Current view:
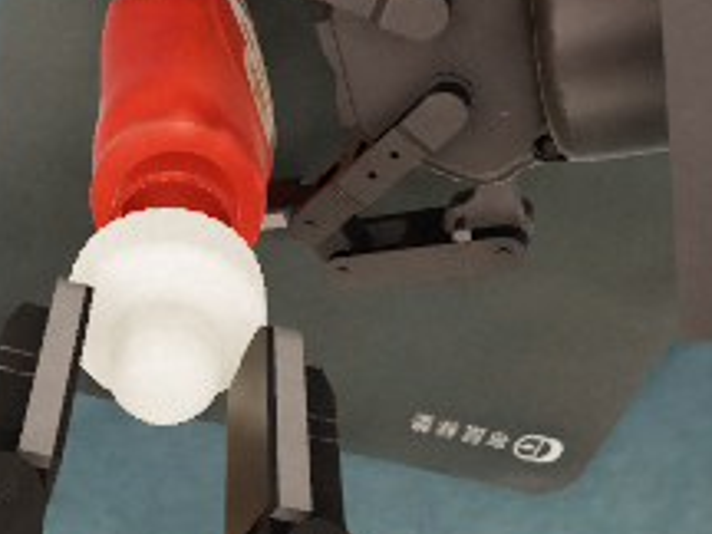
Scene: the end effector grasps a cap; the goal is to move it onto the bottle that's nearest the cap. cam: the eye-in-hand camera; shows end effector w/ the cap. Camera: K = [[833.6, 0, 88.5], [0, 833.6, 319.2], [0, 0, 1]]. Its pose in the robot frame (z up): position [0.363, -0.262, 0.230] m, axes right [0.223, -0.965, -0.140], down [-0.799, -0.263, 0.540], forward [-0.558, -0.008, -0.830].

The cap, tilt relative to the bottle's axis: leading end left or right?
left

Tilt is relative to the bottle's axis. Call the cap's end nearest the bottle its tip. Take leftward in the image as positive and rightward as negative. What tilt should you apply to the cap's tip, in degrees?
-3°

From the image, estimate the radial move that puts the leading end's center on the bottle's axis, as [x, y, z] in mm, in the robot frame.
[0.0, 0.1, 0.0]

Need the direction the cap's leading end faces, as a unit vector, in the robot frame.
[0.02, 0.06, -1.00]

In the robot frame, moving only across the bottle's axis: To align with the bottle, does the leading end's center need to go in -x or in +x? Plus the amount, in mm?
0.0 mm

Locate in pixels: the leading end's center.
[165, 293]

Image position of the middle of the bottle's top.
[173, 233]

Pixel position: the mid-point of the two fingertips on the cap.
[163, 360]

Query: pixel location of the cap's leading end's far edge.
[156, 368]

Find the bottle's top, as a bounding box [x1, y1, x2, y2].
[107, 170, 240, 289]

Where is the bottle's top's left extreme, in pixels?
[107, 225]

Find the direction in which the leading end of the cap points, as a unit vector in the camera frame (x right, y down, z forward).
[0.09, -0.57, 0.81]

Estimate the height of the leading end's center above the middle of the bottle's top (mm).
26.6 mm

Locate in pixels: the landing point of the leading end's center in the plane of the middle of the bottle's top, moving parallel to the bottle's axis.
[173, 233]

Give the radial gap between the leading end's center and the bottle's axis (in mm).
0.1 mm
